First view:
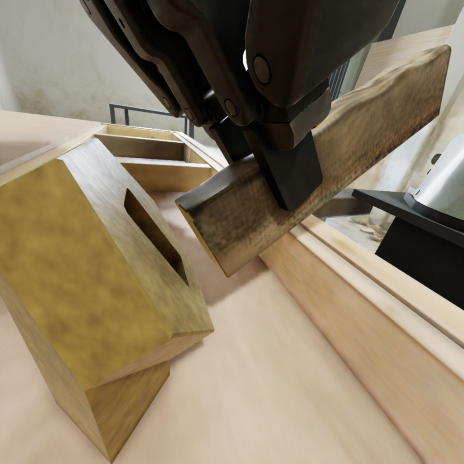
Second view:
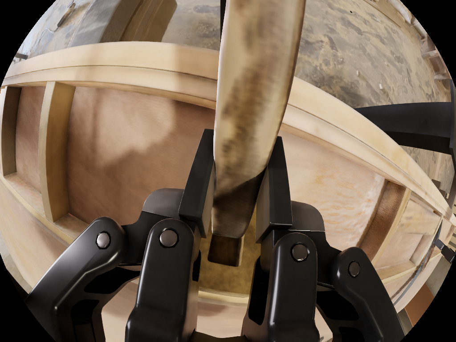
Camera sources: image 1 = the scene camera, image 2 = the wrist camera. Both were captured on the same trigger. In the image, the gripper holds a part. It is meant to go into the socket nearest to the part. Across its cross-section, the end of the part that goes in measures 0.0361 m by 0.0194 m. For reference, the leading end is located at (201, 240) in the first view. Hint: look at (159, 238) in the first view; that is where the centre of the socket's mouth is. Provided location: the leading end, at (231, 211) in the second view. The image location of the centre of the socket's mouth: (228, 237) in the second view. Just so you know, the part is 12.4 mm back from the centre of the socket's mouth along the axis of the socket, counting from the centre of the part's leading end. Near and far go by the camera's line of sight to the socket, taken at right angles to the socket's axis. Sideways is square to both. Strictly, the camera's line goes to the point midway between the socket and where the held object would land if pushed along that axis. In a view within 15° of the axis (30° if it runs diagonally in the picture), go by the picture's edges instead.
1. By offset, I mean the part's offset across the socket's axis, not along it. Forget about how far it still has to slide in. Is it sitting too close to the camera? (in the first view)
No
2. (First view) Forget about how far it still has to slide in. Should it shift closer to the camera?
Yes
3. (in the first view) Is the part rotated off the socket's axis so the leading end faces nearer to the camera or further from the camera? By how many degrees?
8° nearer
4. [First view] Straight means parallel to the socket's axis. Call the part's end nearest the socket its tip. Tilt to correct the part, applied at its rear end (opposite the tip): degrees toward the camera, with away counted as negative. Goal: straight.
8°
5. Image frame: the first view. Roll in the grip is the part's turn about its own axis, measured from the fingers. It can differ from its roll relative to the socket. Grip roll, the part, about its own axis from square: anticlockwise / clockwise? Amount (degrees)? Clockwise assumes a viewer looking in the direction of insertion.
3° clockwise
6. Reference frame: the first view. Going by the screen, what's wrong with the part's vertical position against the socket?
It's low
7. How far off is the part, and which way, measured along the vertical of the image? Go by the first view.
9 mm toward the bottom
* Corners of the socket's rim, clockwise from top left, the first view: (127, 186), (180, 256), (189, 287), (122, 208)
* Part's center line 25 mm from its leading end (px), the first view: (247, 208)
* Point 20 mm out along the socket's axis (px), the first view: (206, 212)
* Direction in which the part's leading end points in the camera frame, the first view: [-0.79, 0.57, -0.23]
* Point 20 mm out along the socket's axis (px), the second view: (237, 223)
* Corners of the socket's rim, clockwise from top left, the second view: (217, 209), (246, 216), (241, 267), (206, 260)
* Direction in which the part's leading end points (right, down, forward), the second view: [-0.09, 0.74, 0.67]
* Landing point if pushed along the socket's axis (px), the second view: (226, 220)
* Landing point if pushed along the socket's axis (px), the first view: (175, 255)
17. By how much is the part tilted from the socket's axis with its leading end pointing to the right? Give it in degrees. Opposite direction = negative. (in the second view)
9
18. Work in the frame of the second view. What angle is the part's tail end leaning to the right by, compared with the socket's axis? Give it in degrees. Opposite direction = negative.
-9
